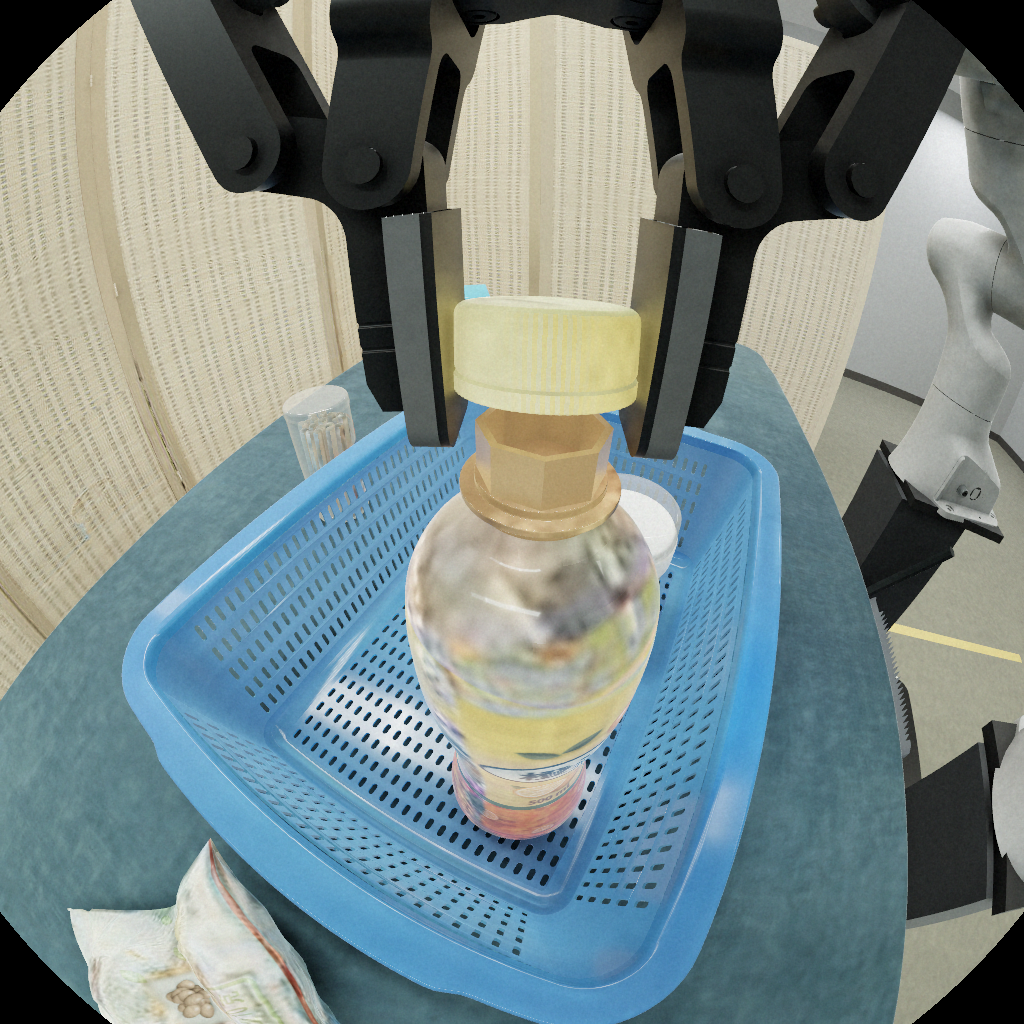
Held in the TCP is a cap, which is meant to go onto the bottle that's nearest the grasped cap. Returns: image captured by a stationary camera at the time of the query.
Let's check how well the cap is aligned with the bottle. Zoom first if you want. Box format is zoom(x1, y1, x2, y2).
zoom(400, 250, 670, 520)
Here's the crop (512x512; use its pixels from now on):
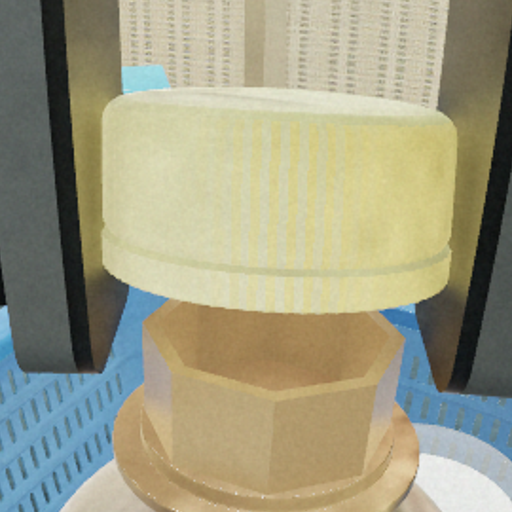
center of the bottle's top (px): [273, 328]
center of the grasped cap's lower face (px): [275, 258]
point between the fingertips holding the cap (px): [274, 272]
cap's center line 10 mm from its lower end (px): [281, 147]
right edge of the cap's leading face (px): [445, 272]
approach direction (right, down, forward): [-0.03, 0.76, 0.65]
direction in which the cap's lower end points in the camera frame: [-0.02, 0.85, 0.52]
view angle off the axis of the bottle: 61 degrees
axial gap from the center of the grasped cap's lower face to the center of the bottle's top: 8 mm
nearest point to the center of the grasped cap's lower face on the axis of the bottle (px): [279, 250]
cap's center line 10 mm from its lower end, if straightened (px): [282, 151]
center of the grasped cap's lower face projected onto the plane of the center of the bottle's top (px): [269, 338]
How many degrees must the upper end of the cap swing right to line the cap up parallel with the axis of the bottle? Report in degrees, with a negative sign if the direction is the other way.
+1
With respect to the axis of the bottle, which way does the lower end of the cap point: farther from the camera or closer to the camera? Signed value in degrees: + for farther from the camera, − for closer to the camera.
-9
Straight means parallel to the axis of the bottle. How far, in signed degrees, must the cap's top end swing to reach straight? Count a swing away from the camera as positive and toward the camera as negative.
-9°
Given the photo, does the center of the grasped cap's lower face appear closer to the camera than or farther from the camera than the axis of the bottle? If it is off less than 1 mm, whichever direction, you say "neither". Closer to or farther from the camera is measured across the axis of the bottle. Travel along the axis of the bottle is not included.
closer
